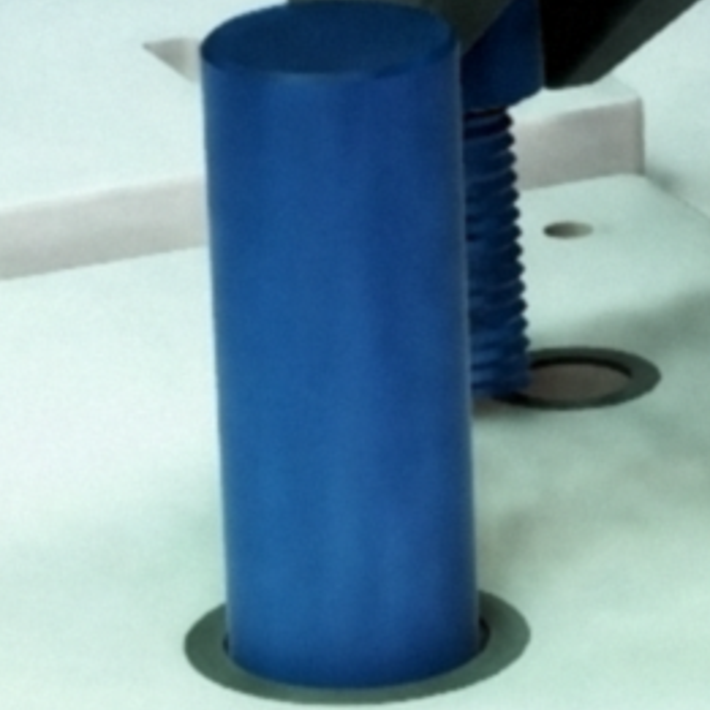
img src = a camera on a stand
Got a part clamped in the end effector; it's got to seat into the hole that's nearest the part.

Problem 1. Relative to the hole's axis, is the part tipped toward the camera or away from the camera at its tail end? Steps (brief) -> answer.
Lower end at x=474, y=384
10 mm back along its center line: x=463, y=243
If it were straight, that would be at x=469, y=247
The difference has a component of 5.6 px away from the camera
At about 4.8 px/mm, that's 5.6 / 4.8 = 1.2 mm
Its tail end leans asin(1.2 / 10) = 7° that way, so its lower end points toward the camera
Answer: away
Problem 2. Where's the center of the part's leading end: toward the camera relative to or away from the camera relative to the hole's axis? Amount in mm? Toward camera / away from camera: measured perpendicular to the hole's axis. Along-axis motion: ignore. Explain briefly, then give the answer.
Lower end at x=474, y=384, hole at x=569, y=377
Gap along the axis ≈ 1.7 mm
Pushed straight in, it lands at x=475, y=408
Its miss has a component of 27.0 px toward the camera
Scale that way ≈ 5.0 px/mm
Offset = 27.0 / 5.0 = 5.4 mm
Answer: toward, 5.4 mm
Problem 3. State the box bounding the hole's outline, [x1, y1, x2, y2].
[507, 356, 631, 399]
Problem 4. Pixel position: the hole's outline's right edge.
x=633, y=375
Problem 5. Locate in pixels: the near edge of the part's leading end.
x=474, y=398
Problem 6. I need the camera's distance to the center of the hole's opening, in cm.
54.2 cm
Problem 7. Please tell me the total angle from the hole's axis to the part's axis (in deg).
7°
